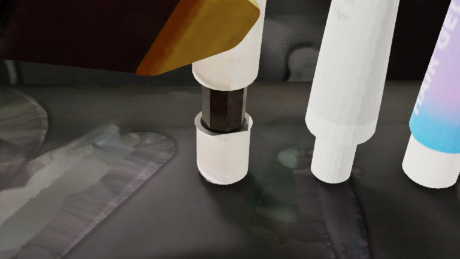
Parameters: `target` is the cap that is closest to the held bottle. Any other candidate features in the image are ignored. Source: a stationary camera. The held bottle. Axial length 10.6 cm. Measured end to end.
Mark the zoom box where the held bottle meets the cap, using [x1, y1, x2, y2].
[160, 20, 300, 160]
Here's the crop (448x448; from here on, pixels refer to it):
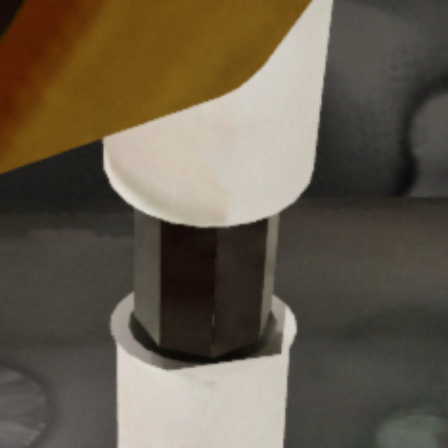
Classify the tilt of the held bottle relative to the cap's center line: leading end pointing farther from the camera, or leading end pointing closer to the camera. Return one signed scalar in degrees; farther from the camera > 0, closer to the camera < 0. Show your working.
Leading end at (203, 311)
30 mm back along its center line: (208, 108)
If it were straight, that would be at (211, 89)
The difference has a component of 16.5 px closer to the camera
At about 3.6 px/mm, that's 16.5 / 3.6 = 4.6 mm
Its top leans asin(4.6 / 30) = 9° that way, so its leading end points farther from the camera
Final answer: 9
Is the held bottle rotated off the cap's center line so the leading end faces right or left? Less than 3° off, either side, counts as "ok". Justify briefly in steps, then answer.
Leading end at (203, 311)
30 mm back along its center line: (208, 108)
If it were straight, that would be at (211, 89)
The difference has a component of 2.1 px left
At about 8.8 px/mm, that's 2.1 / 8.8 = 0.2 mm
Its top leans asin(0.2 / 30) = 0° that way
Final answer: ok
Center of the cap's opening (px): (203, 324)
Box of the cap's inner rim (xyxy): [129, 285, 275, 365]
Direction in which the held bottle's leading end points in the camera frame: [-0.03, 0.74, 0.67]
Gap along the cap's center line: 1.9 mm
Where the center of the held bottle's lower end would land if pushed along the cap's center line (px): (202, 323)
